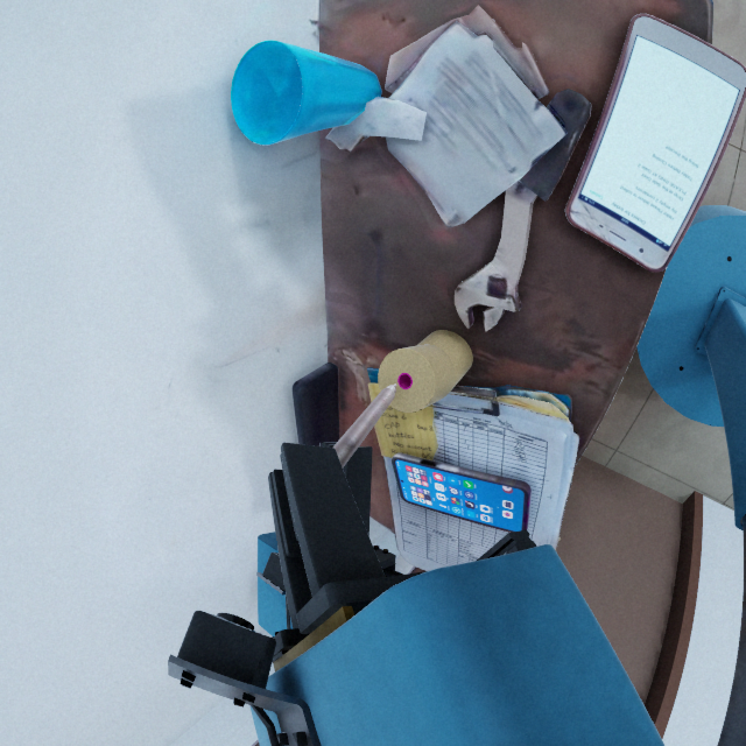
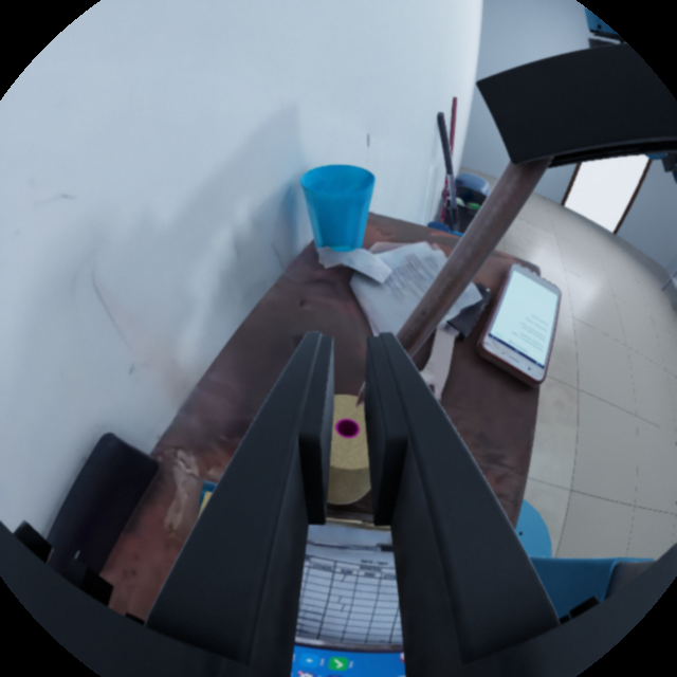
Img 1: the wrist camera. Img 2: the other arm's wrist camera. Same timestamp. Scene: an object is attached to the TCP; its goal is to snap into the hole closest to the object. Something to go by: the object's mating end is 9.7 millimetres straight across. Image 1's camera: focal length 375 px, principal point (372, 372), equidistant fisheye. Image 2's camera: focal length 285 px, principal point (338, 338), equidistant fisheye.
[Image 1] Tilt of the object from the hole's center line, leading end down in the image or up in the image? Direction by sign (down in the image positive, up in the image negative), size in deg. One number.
-13
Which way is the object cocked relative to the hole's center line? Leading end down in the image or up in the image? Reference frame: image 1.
Up
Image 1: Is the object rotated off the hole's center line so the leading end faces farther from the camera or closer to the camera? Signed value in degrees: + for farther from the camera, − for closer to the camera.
+11
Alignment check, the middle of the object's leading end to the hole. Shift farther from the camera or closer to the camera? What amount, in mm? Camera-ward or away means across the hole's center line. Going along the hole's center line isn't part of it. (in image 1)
Farther, 1.8 mm
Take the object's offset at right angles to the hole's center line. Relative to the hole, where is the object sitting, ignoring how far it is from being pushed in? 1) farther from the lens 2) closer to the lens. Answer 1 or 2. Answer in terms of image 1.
2
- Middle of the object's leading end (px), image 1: (395, 384)
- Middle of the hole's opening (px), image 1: (405, 381)
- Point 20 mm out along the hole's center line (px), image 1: (391, 385)
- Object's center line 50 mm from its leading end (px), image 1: (373, 412)
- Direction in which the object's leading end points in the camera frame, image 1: [0.32, -0.30, 0.90]
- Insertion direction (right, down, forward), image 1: [0.55, -0.15, 0.82]
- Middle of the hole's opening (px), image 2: (347, 428)
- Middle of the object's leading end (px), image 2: (356, 406)
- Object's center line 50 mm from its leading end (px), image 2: (412, 335)
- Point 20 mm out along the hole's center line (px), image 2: (353, 402)
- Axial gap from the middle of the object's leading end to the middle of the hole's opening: 16.7 mm
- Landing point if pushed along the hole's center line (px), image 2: (350, 427)
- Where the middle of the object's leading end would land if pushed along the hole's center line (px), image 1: (407, 380)
